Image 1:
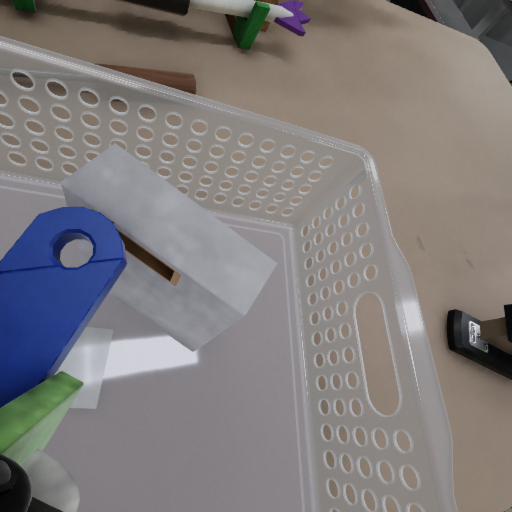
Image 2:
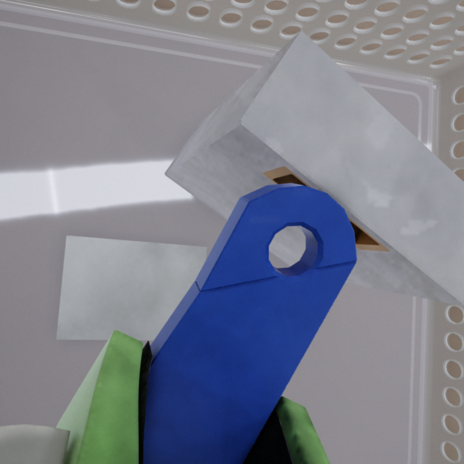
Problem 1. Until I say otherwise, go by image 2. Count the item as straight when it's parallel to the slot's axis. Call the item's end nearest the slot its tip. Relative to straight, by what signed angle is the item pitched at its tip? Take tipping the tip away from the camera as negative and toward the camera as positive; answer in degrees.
+13.1°
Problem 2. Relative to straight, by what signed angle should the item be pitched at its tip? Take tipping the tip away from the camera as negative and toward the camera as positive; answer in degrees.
-13.1°
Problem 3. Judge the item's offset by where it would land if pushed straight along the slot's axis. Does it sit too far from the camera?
No.
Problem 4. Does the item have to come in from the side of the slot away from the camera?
No
